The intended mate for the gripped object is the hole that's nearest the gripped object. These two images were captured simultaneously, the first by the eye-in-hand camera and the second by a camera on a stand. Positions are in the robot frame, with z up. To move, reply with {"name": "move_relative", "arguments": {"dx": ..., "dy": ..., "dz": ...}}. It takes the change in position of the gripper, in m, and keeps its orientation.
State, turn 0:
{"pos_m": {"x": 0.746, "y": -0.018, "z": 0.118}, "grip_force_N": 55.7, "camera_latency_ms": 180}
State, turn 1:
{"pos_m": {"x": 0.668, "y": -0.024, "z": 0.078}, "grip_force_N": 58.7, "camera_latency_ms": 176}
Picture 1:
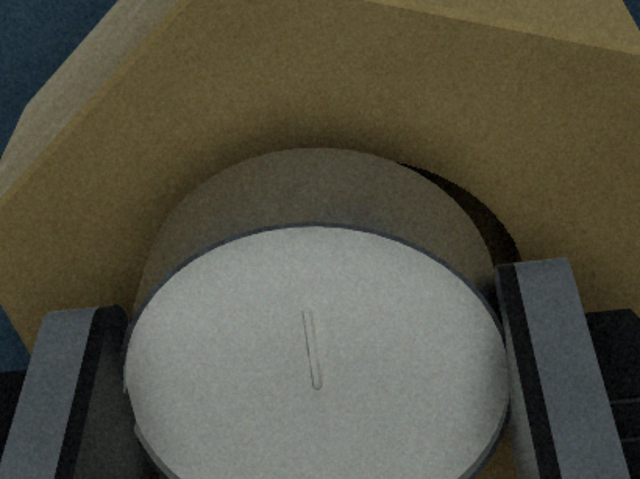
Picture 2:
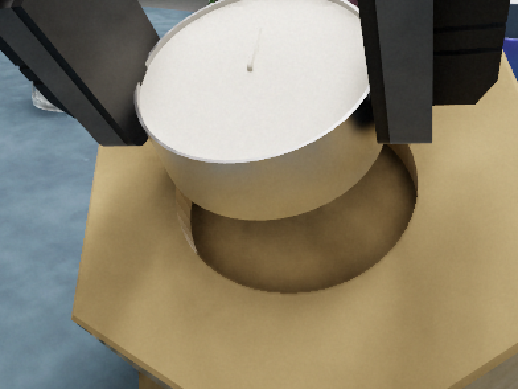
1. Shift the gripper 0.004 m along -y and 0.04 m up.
{"name": "move_relative", "arguments": {"dx": 0.000, "dy": -0.004, "dz": 0.040}}
